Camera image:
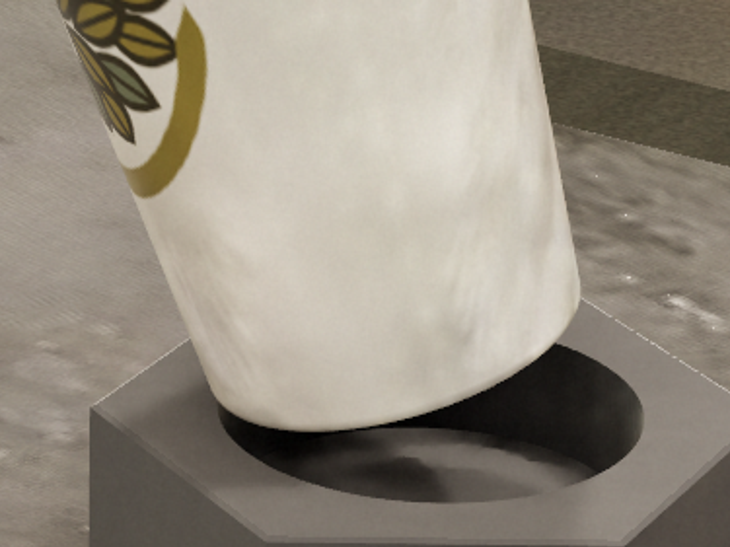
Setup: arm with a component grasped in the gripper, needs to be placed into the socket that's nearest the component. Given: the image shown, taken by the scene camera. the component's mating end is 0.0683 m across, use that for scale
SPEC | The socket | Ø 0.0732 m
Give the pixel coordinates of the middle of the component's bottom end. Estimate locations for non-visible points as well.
[398, 344]
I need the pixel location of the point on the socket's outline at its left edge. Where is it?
[217, 400]
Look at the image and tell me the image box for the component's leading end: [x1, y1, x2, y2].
[216, 257, 581, 437]
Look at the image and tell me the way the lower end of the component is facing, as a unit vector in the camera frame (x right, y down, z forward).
[0.25, 0.87, 0.43]
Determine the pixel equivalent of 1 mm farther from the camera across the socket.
2.5
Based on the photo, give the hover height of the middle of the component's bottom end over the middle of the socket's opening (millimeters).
11 mm
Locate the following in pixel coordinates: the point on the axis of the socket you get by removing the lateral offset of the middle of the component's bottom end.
[433, 352]
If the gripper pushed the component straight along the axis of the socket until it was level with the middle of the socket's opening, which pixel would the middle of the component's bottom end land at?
[396, 400]
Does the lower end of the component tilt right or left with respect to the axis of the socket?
Right
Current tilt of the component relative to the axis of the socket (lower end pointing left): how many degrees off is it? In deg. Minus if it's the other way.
-17
